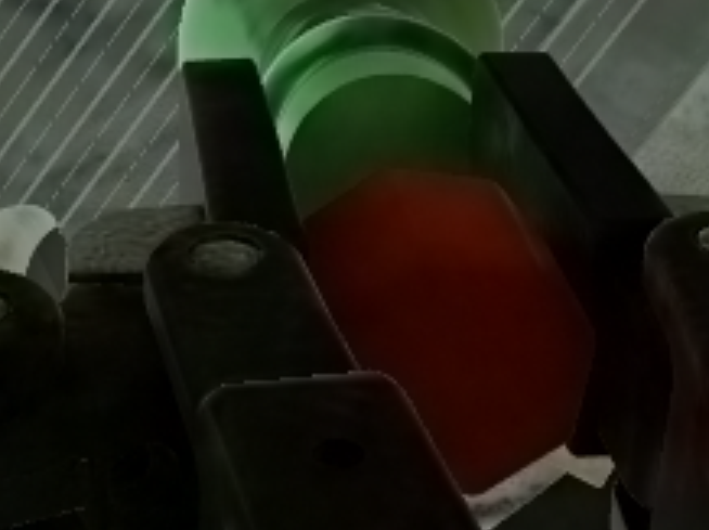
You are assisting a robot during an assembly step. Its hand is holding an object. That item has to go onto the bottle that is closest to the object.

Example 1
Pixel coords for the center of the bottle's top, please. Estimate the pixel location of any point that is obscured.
[392, 180]

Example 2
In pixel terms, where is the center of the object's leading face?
[412, 292]

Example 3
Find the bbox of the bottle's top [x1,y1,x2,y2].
[281, 72, 505, 287]

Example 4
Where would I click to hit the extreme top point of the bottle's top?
[396, 71]

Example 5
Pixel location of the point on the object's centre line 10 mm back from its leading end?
[439, 358]

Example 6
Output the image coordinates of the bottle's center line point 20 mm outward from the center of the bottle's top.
[414, 230]

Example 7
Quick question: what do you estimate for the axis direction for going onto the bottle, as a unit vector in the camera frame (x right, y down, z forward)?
[0.11, -0.13, 0.98]

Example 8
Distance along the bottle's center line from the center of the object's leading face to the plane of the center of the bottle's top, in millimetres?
Can't tell exactly from nearly end-on: roughly 18 to 36 mm. A side view would help.

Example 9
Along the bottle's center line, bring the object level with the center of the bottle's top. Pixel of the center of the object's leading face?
[385, 219]

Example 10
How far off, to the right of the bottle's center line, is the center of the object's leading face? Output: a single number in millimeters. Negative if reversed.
-0.6

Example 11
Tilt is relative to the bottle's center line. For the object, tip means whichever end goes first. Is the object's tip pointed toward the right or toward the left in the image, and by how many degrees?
Toward the left, 7°

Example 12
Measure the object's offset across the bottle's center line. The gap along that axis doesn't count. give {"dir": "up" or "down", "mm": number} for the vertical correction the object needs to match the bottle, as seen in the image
{"dir": "up", "mm": 4.0}

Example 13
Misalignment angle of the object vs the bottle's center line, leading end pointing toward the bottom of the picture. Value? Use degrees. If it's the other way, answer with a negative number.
-15

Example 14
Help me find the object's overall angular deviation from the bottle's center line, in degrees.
17

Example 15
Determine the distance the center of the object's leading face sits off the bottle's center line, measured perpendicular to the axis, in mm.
4.0
